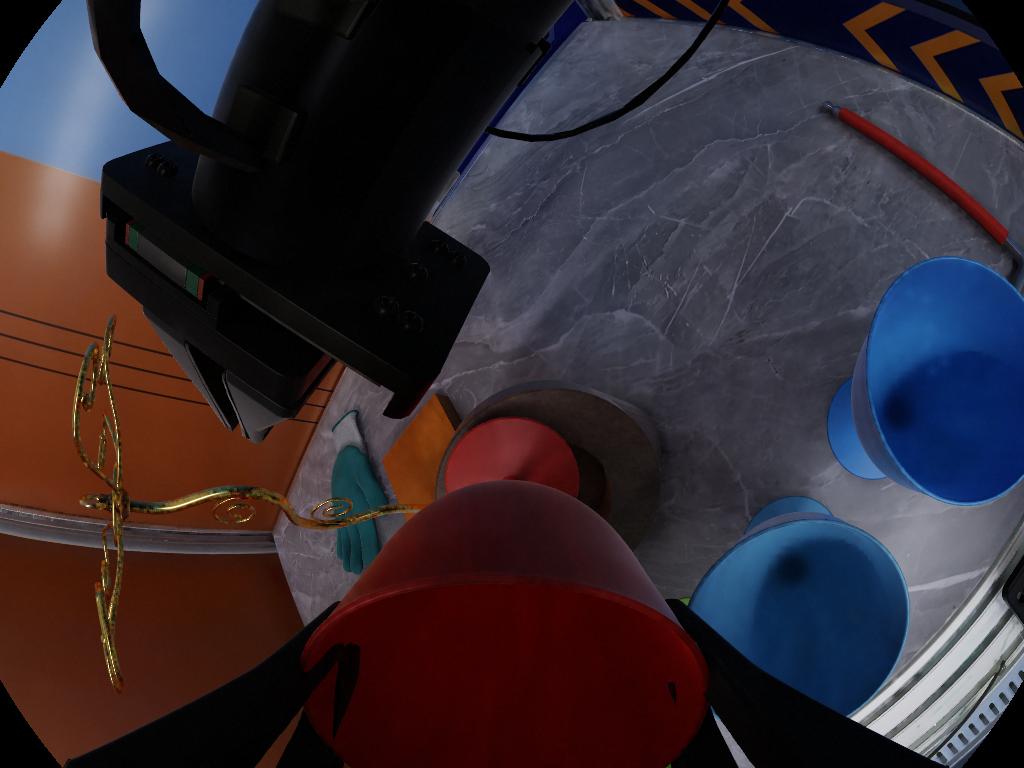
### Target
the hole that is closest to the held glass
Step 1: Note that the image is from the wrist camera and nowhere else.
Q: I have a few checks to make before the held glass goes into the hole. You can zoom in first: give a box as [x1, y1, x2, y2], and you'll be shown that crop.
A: [260, 198, 830, 768]
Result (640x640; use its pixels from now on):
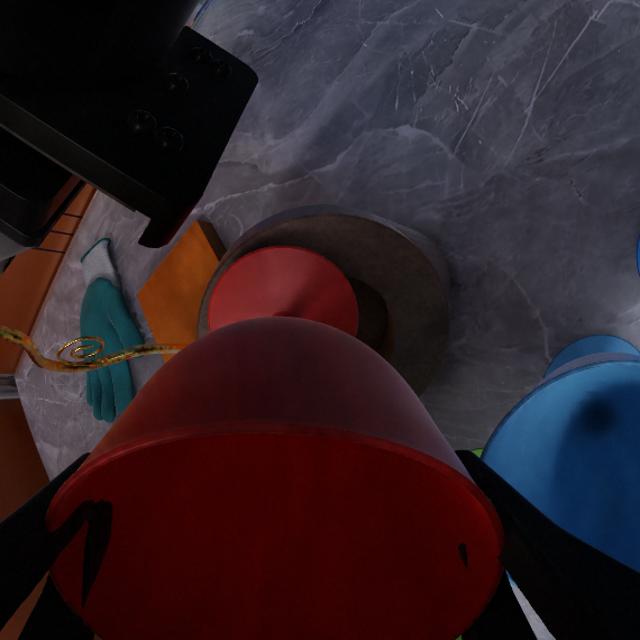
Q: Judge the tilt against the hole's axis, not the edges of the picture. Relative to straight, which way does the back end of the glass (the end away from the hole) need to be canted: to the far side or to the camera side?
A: Far side
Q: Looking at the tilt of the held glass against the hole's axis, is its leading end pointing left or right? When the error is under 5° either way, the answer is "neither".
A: neither
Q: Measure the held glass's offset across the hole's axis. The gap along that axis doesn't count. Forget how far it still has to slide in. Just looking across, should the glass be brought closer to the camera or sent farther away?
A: farther away
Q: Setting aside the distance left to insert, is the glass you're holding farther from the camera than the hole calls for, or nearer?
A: Nearer
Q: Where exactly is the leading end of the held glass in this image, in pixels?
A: (283, 319)
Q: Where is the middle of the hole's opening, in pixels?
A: (325, 341)
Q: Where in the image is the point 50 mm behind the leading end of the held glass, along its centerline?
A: (281, 359)
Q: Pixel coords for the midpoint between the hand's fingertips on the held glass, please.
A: (276, 481)
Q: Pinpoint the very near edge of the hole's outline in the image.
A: (320, 273)
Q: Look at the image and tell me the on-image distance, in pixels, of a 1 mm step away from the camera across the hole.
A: 1.6
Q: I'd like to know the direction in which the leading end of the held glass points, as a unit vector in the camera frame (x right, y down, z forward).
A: [0.01, -0.08, 1.00]
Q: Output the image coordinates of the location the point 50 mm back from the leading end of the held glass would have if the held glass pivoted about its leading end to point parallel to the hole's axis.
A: (281, 369)
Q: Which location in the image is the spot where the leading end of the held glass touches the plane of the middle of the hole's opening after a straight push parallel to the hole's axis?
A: (283, 308)
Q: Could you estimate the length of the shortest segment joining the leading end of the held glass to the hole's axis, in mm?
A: 30.2 mm
